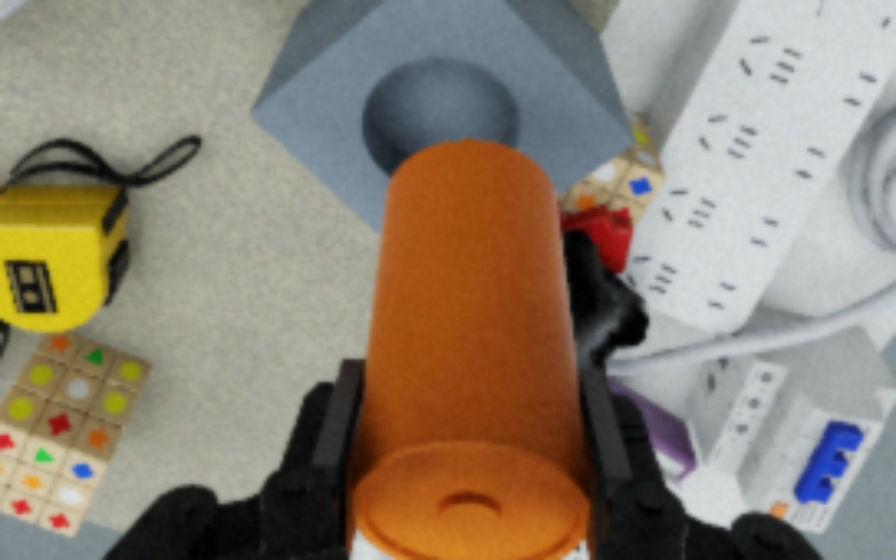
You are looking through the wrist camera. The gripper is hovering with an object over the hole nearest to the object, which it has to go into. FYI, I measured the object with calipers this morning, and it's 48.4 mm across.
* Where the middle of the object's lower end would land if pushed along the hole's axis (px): (470, 129)
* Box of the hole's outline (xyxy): [362, 58, 520, 194]
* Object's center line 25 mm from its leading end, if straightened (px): (470, 264)
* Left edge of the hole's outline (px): (361, 125)
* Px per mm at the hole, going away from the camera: 2.6

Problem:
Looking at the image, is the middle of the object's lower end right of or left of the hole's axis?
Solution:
Right

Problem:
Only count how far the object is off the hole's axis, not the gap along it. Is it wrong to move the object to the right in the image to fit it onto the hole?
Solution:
Yes
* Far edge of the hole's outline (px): (439, 195)
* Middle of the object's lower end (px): (470, 202)

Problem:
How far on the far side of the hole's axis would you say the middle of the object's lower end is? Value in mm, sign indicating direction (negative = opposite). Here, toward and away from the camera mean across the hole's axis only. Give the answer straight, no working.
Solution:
0

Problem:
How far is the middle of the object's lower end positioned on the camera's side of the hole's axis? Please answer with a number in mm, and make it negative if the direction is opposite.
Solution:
0
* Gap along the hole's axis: 38 mm
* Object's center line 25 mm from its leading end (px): (470, 276)

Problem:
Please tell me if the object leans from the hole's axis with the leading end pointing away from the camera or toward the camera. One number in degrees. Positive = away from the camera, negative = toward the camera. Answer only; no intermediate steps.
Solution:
-9.1

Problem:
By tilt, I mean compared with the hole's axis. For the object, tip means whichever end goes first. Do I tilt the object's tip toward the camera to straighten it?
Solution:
No.
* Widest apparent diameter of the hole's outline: 159 px
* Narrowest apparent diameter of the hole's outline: 136 px
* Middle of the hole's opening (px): (440, 128)
